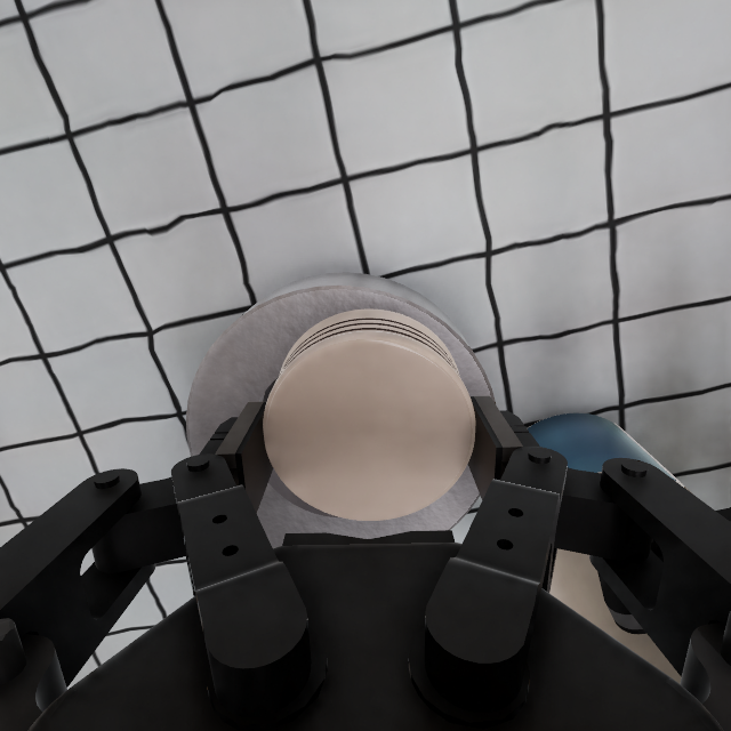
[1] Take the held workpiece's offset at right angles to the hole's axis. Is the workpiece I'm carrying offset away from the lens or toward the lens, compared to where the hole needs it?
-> It's offset toward the lens.
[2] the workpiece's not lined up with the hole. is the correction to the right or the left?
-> to the left
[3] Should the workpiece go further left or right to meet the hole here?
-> left
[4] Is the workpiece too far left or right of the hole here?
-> right
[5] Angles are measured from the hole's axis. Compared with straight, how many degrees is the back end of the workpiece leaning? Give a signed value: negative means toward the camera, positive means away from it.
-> +3.5°
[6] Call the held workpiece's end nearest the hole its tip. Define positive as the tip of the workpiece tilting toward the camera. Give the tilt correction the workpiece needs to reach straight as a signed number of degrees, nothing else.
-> -3.5
